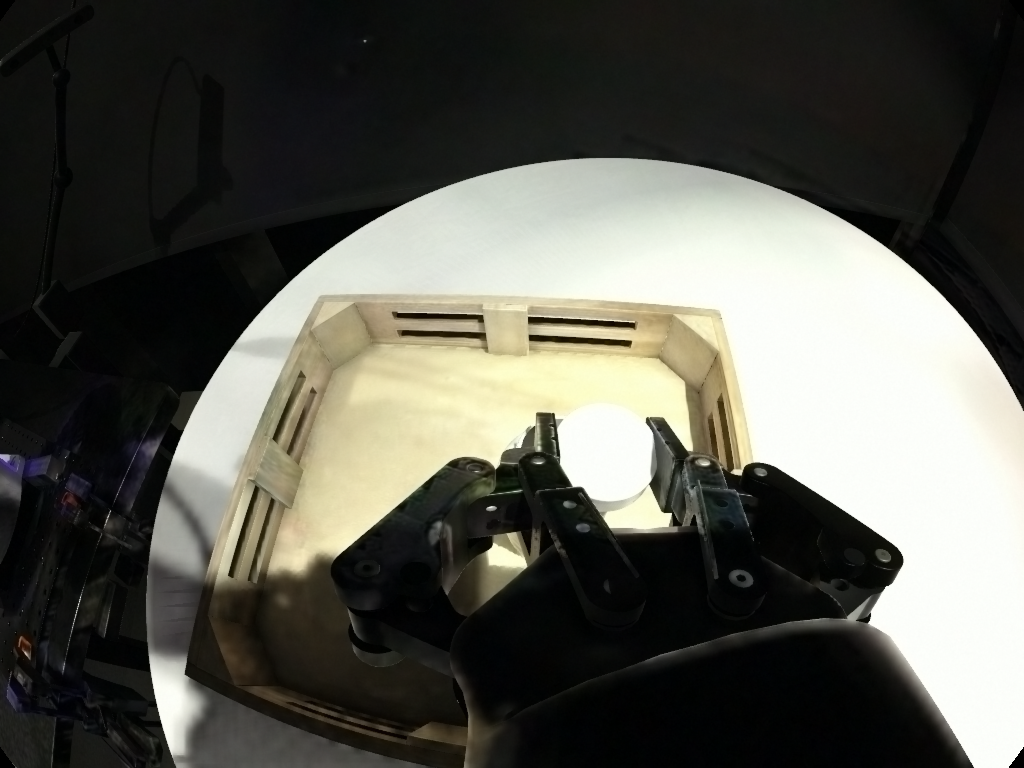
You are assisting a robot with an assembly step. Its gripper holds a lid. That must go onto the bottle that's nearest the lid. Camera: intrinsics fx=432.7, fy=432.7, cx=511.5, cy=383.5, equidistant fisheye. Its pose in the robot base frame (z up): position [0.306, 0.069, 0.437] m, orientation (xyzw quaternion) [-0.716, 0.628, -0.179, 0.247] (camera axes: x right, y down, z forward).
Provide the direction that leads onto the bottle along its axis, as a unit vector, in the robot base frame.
[0.00, 0.00, -1.00]
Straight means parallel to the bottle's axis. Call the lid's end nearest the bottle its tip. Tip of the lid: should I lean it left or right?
Right.
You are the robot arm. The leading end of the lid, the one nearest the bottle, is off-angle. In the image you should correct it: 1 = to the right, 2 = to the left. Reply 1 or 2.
1
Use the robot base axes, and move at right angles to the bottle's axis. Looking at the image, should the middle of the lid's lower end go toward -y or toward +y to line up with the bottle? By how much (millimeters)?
16.3 mm +y
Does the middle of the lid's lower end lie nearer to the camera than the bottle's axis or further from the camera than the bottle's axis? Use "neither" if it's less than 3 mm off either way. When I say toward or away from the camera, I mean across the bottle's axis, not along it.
nearer
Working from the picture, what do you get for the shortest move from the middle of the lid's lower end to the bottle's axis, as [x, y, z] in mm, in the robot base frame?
[6.2, 16.3, 0.0]
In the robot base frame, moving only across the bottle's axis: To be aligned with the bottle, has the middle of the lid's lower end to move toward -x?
no
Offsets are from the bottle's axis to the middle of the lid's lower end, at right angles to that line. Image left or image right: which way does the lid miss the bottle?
Image right
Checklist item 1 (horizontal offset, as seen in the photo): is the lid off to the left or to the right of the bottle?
Right
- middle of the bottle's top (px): [559, 451]
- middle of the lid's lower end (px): [601, 462]
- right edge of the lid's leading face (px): [651, 472]
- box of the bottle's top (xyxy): [516, 414, 602, 492]
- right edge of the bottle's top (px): [602, 459]
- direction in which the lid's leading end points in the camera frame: [0.00, 0.57, 0.82]
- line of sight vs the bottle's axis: 26°
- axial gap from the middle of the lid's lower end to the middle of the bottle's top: 6.8 mm
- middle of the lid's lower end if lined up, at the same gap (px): [560, 443]
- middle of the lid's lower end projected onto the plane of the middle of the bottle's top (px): [599, 469]
